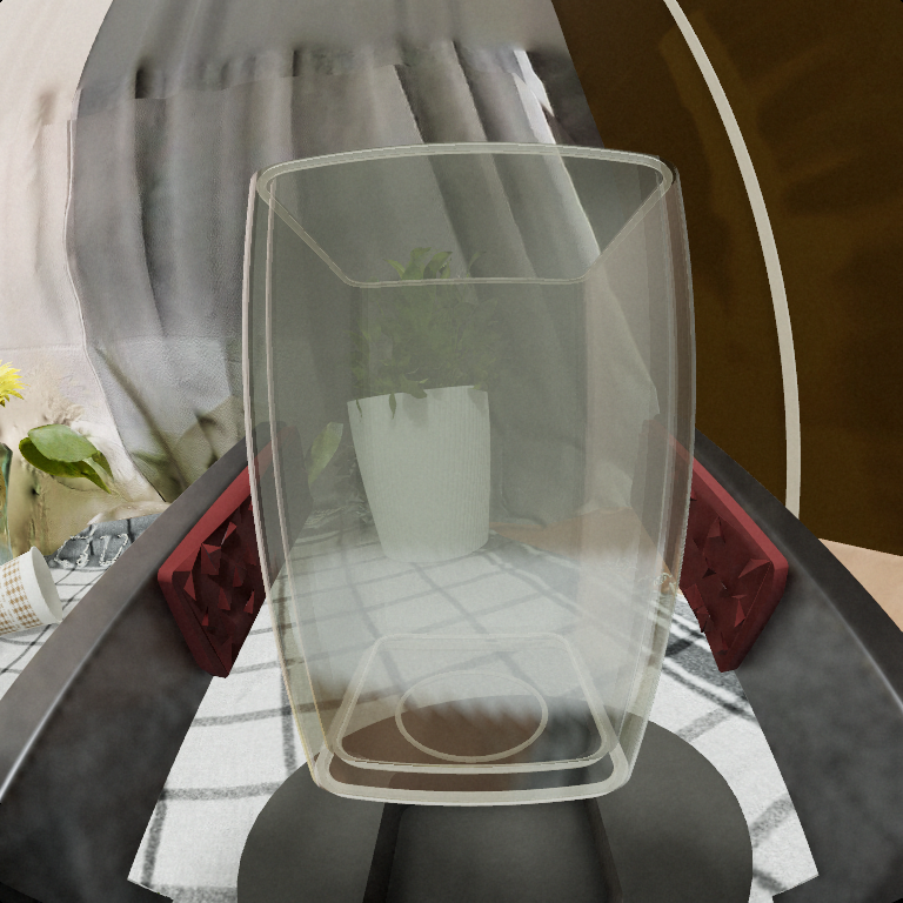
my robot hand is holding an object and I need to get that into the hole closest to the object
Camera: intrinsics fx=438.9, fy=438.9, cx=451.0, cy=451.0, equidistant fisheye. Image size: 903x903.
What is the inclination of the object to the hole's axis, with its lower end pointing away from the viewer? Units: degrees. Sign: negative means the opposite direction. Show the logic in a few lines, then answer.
If it were straight, the object would be seen about 50° from end-on
It's seen about 51° from end-on
Its back end leans 51 - 50 = 1° away from the viewer, so its lower end points toward the viewer
So: -1
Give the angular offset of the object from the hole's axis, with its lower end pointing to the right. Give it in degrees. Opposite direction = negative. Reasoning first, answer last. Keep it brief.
Lower end at (471,712)
50 mm back along its center line: (470,472)
If it were straight, that would be at (441,475)
The difference has a component of 29.4 px to the right
At about 5.9 px/mm, that's 29.4 / 5.9 = 5.0 mm
Its back end leans asin(5.0 / 50) = 6° that way, so its lower end points to the left
So: -6
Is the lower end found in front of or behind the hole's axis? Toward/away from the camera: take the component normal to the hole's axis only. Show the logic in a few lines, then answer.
Lower end at (471,712), hole at (489,839)
Gap along the axis ≈ 39.3 mm
Pushed straight in, it lands at (486,819)
Its miss has a component of 20.9 px away from the viewer
Scale that way ≈ 2.95 px/mm
Offset = 20.9 / 2.95 = 7.1 mm
So: behind
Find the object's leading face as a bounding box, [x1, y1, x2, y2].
[305, 645, 637, 795]
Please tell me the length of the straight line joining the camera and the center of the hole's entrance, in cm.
12.0 cm
